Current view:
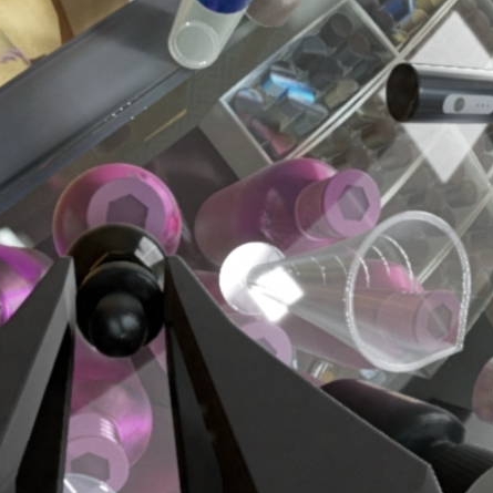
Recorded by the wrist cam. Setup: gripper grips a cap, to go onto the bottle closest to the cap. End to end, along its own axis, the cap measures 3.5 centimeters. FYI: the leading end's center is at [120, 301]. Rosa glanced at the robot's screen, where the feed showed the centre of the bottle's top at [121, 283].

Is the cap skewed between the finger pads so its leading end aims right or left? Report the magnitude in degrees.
Right, 1°
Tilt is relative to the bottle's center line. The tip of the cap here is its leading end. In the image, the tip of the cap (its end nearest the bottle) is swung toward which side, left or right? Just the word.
right
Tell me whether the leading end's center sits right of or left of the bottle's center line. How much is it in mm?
Left, 0.4 mm
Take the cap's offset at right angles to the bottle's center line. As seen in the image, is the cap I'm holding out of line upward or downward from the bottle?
downward
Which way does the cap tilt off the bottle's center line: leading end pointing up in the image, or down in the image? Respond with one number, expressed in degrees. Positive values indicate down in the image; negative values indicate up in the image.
-6
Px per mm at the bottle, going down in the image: 3.7
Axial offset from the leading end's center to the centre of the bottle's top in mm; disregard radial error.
Hard to tell from nearly end-on: roughly 0 to 13 mm. A look from the side would settle it.
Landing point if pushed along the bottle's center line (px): [119, 301]
